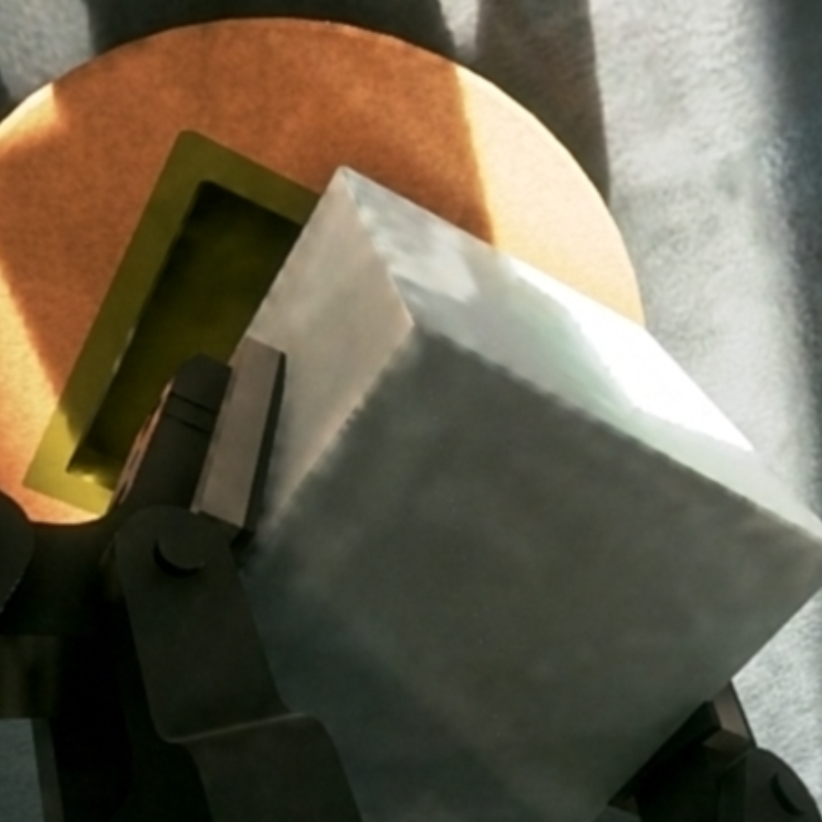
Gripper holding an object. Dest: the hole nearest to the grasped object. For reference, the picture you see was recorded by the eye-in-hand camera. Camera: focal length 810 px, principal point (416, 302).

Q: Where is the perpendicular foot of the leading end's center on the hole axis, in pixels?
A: (284, 432)
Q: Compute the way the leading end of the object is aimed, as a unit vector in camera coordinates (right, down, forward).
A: [-0.10, -0.40, 0.91]
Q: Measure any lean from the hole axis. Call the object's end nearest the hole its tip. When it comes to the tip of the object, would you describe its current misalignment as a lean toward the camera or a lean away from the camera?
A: Toward
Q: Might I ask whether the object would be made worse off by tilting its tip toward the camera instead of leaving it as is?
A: Yes
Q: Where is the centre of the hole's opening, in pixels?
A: (289, 403)
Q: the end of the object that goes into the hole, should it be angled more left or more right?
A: right
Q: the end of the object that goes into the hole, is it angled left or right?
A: left
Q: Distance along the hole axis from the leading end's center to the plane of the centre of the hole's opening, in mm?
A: 13.4 mm
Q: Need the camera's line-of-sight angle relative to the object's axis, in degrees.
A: 30.2 degrees
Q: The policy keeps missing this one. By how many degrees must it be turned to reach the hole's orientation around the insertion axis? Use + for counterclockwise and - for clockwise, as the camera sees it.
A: 1.9°
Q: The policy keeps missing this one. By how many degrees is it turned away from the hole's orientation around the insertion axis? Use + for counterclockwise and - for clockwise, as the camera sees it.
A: -1.9°
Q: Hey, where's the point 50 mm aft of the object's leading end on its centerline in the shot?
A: (439, 563)
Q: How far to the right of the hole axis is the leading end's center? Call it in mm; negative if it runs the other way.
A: +24.9
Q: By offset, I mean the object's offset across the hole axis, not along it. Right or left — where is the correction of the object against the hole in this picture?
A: Left
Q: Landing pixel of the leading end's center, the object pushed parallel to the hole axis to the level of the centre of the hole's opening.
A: (404, 366)
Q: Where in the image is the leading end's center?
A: (408, 393)
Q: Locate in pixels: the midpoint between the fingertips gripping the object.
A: (441, 484)
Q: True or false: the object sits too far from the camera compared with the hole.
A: False
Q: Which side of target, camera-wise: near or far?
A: Near.
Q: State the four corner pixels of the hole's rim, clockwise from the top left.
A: (202, 174), (518, 332), (361, 590), (64, 472)
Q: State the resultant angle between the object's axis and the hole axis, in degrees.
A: 4.8 degrees
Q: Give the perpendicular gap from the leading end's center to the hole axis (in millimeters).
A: 26.5 mm
